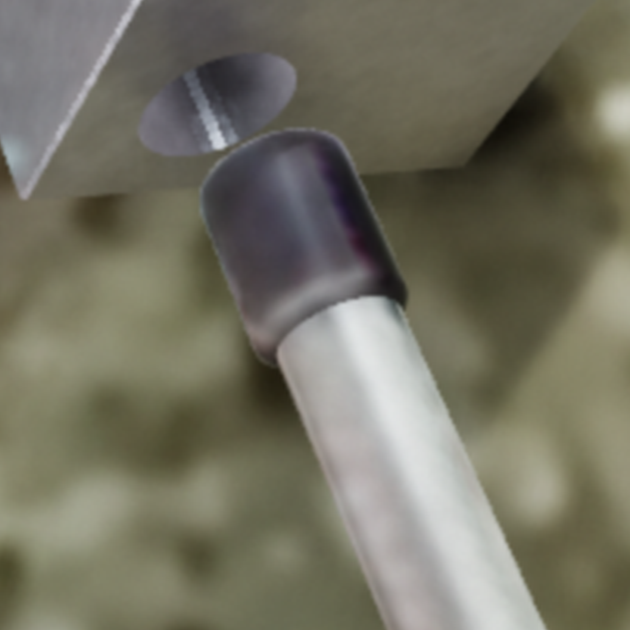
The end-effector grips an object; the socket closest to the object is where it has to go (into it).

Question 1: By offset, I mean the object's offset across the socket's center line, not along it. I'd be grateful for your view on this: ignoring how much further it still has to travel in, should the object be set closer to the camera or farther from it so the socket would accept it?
closer
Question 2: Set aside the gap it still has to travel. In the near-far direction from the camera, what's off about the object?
It's too far from the camera.
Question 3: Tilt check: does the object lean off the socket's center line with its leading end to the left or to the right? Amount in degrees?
1.2° right
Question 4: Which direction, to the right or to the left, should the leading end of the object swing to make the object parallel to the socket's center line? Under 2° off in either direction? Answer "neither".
neither
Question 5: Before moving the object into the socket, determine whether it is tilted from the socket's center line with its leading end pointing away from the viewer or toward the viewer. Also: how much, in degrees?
1.4° away
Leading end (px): (269, 169)
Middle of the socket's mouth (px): (218, 105)
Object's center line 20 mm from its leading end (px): (349, 362)
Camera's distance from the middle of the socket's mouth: 17.1 cm
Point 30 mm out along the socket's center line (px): (347, 399)
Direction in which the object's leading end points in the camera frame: [-0.37, -0.75, 0.55]
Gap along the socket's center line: 6 mm
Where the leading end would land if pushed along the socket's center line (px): (245, 116)
